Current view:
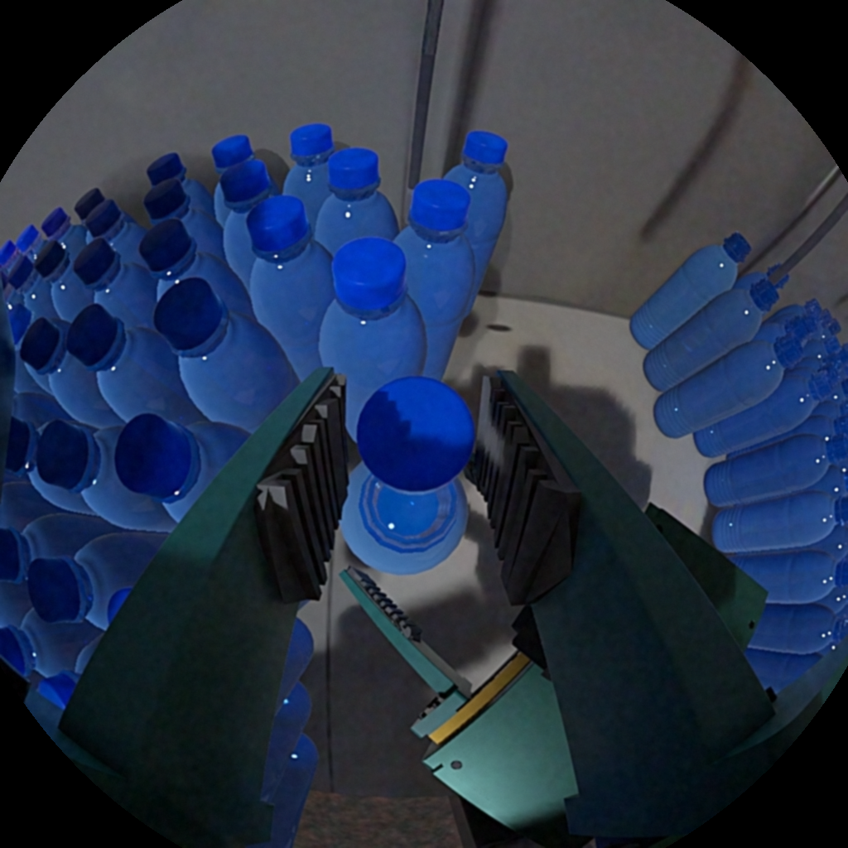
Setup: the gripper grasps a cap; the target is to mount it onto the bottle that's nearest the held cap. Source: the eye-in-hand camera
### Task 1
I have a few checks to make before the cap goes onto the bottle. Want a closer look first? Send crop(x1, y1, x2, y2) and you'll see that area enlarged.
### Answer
crop(310, 320, 580, 590)
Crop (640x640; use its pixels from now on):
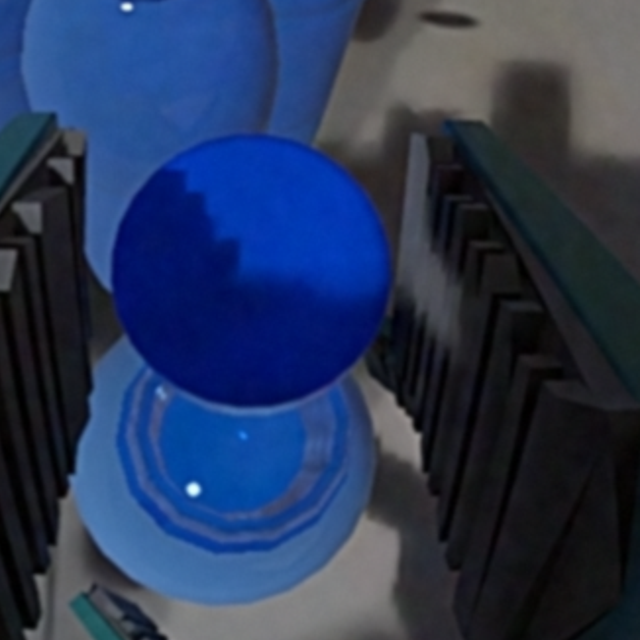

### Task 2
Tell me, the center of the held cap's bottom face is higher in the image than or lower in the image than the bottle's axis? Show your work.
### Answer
Bottom at (250, 288), bottle at (243, 426)
Gap along the axis ≈ 2.2 mm
Pushed straight on, it lands at (249, 293)
Its miss has a component of 133.3 px toward the top of the picture
Scale that way ≈ 8.62 px/mm
Offset = 133.3 / 8.62 = 15.5 mm
So: higher

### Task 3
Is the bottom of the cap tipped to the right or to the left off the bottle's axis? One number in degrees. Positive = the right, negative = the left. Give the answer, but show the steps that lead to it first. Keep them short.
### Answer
Bottom at (250, 288)
10 mm back along its center line: (251, 270)
If it were straight, that would be at (258, 263)
The difference has a component of 6.9 px to the left
At about 9.82 px/mm, that's 6.9 / 9.82 = 0.7 mm
Its top leans asin(0.7 / 10) = 4° that way, so its bottom points to the right
So: 4

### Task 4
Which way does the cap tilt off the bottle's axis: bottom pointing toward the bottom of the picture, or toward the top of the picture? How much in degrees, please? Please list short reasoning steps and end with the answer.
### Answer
Bottom at (250, 288)
10 mm back along its center line: (251, 270)
If it were straight, that would be at (258, 263)
The difference has a component of 7.0 px toward the bottom of the picture
At about 9.45 px/mm, that's 7.0 / 9.45 = 0.7 mm
Its top leans asin(0.7 / 10) = 4° that way, so its bottom points toward the top of the picture
So: up, 4°
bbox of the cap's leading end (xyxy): [124, 167, 377, 416]
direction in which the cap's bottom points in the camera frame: [-0.03, 0.23, 0.97]
